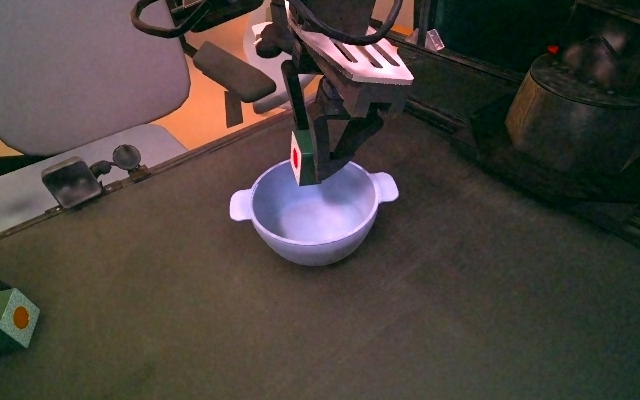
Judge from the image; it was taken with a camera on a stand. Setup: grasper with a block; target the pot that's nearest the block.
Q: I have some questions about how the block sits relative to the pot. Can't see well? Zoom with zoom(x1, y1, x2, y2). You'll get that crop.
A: zoom(220, 70, 450, 300)
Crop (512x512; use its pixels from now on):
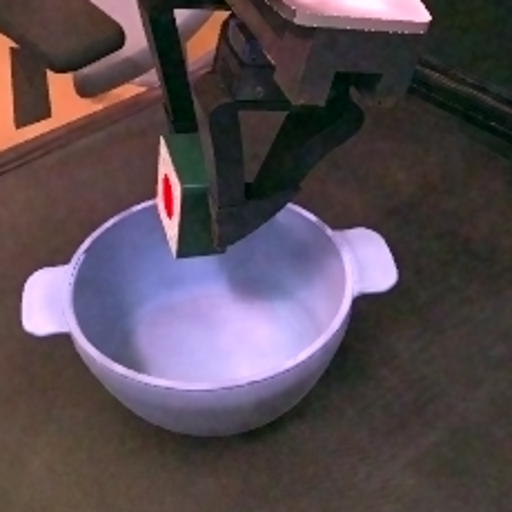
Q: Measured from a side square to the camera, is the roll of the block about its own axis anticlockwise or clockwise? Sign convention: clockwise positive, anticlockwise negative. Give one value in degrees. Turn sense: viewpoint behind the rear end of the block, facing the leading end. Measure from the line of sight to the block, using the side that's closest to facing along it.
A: -17
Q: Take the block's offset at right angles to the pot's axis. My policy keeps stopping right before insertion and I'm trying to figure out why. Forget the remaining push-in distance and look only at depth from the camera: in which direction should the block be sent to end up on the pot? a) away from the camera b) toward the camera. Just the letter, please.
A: b
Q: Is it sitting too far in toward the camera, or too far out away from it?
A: Too far out away from it
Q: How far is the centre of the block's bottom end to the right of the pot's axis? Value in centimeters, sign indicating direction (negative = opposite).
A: -0.48
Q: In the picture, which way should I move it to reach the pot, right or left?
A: right
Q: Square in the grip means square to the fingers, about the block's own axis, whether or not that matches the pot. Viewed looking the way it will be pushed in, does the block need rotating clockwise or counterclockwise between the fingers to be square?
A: counterclockwise
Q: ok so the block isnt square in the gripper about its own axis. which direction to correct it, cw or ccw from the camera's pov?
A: ccw
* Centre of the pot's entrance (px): [206, 276]
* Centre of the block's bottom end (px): [190, 230]
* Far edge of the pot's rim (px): [197, 194]
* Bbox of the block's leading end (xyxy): [156, 201, 225, 261]
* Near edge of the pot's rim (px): [218, 381]
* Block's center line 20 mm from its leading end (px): [193, 192]
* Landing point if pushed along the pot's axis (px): [192, 252]
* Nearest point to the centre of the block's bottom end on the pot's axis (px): [204, 253]
